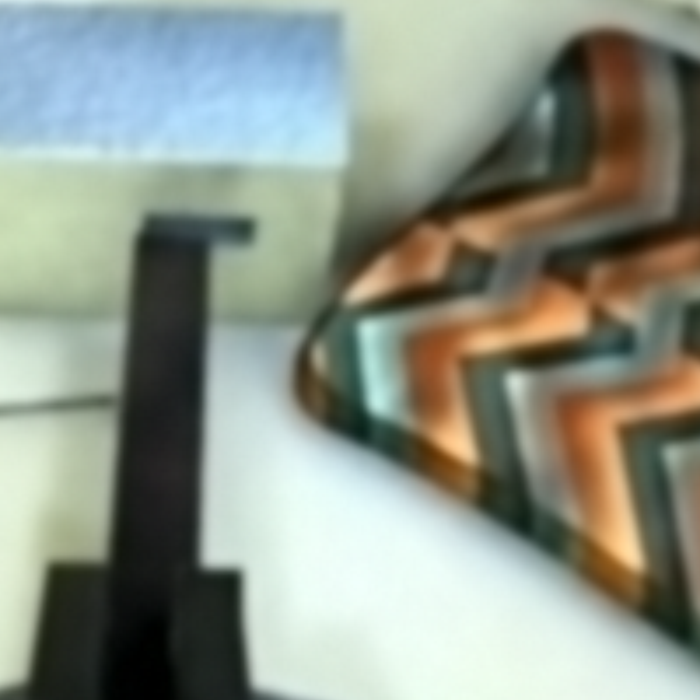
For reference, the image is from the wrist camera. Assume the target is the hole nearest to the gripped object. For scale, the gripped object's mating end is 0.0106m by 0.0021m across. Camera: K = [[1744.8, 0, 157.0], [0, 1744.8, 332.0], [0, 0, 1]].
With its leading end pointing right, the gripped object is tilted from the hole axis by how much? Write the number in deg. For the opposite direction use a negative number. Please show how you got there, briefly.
Leading end at (171, 239)
50 mm back along its center line: (158, 545)
If it were straight, that would be at (157, 583)
The difference has a component of 0.2 px right
At about 8.42 px/mm, that's 0.2 / 8.42 = 0.0 mm
Its back end leans asin(0.0 / 50) = 0° that way
=> 0

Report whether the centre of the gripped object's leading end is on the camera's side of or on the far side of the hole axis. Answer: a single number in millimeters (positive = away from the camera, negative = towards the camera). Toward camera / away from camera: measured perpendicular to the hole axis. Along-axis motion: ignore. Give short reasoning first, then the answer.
Leading end at (171, 239), hole at (198, 230)
Gap along the axis ≈ 4.9 mm
Pushed straight in, it lands at (173, 209)
Its miss has a component of 20.6 px towards the camera
Scale that way ≈ 4.09 px/mm
Offset = 20.6 / 4.09 = 5.0 mm
=> -5.0

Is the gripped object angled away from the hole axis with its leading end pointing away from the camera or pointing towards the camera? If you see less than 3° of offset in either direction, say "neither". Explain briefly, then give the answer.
If it were straight, the gripped object would be seen about 56° from end-on
It's seen about 46° from end-on
Its back end leans 56 - 46 = 10° towards the camera, so its leading end points away from the camera
=> Away

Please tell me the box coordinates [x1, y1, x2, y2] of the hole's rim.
[140, 213, 257, 248]

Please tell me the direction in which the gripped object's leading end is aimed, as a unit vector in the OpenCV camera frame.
[0.04, -0.75, 0.66]
